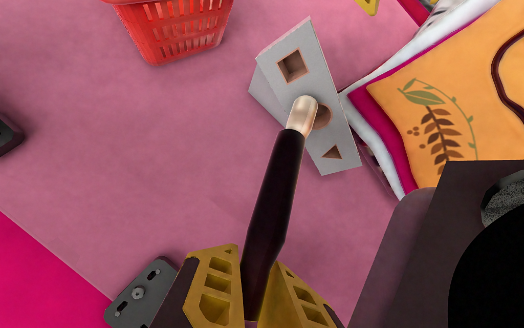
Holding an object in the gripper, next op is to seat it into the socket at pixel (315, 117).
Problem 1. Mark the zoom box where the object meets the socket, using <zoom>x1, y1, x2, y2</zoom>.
<zoom>200, 40, 370, 210</zoom>
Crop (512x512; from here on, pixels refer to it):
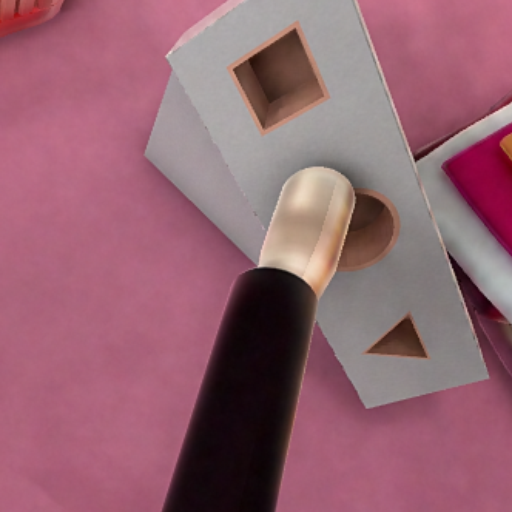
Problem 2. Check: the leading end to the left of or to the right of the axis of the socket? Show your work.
Leading end at (317, 195), socket at (348, 232)
Gap along the axis ≈ 4.9 mm
Pushed straight in, it lands at (317, 189)
Its miss has a component of 29.8 px to the left
Scale that way ≈ 3.12 px/mm
Offset = 29.8 / 3.12 = 9.6 mm
=> Left
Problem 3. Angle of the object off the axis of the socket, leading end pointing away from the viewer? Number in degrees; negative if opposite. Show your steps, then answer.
If it were straight, the object would be seen about 26° from end-on
It's seen about 38° from end-on
Its back end leans 38 - 26 = 12° away from the viewer, so its leading end points toward the viewer
=> -12
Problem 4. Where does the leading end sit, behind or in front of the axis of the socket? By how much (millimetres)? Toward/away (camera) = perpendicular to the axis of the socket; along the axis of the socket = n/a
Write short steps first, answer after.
Leading end at (317, 195), socket at (348, 232)
Gap along the axis ≈ 4.9 mm
Pushed straight in, it lands at (317, 189)
Its miss has a component of 46.9 px toward the viewer
Scale that way ≈ 2.76 px/mm
Offset = 46.9 / 2.76 = 17.0 mm
=> In front, 17.0 mm
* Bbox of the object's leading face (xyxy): [282, 164, 354, 224]
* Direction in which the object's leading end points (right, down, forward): [0.29, -0.81, 0.51]
